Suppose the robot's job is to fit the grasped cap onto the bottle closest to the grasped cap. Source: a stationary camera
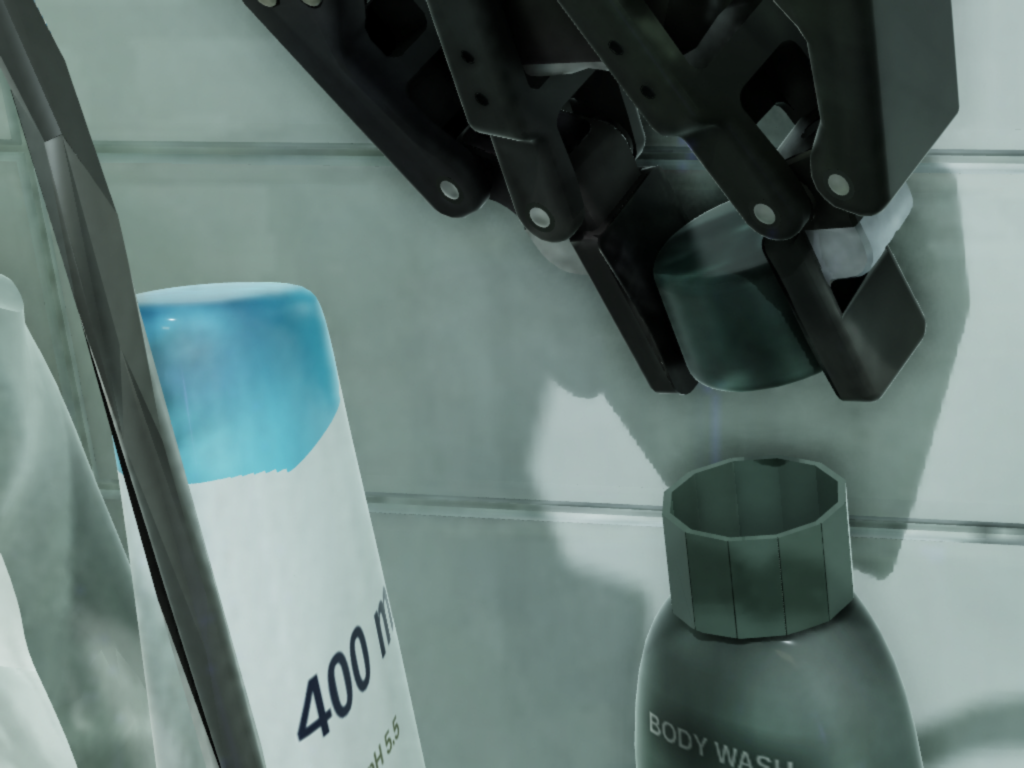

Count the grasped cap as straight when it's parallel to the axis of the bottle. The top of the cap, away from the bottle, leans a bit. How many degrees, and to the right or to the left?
14° to the left
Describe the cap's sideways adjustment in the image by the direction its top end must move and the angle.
Right, 14°
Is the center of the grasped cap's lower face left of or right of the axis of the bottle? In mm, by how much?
Right, 9 mm
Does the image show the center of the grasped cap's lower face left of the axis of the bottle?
No
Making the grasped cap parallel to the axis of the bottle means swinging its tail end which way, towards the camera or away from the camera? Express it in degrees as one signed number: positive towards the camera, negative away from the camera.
-1
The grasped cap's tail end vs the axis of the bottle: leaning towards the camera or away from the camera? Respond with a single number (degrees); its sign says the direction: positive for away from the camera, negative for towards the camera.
-1
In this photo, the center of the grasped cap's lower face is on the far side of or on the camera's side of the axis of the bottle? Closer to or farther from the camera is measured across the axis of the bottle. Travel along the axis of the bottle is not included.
Far side
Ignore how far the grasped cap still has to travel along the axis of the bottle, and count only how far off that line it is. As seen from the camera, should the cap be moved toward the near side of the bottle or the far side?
near
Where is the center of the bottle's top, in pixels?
(753, 496)
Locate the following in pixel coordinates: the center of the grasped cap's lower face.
(790, 343)
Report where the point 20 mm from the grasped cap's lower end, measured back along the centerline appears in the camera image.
(753, 247)
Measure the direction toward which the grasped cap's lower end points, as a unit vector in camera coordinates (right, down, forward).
[0.36, 0.84, 0.41]
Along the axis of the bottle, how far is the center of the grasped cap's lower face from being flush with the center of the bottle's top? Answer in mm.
22 mm
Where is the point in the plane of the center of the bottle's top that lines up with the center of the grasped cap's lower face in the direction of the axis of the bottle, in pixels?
(801, 453)
